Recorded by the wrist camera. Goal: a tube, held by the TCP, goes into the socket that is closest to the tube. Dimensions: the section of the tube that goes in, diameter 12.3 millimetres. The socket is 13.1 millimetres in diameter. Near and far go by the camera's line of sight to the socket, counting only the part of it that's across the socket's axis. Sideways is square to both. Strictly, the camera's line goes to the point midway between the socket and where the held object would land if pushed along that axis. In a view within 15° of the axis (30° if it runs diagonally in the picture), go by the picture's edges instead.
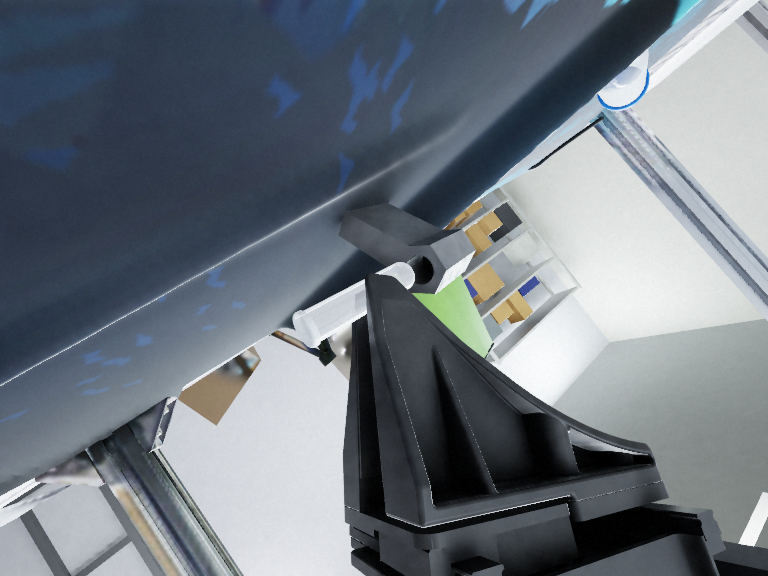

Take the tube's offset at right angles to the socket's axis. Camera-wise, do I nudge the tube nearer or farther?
nearer
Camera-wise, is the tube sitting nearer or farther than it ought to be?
farther
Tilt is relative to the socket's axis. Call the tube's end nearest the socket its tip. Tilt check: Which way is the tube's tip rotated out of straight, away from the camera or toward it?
The tip is rotated 19° toward the camera.
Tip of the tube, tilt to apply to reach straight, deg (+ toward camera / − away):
-19°
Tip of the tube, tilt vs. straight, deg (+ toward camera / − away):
19°
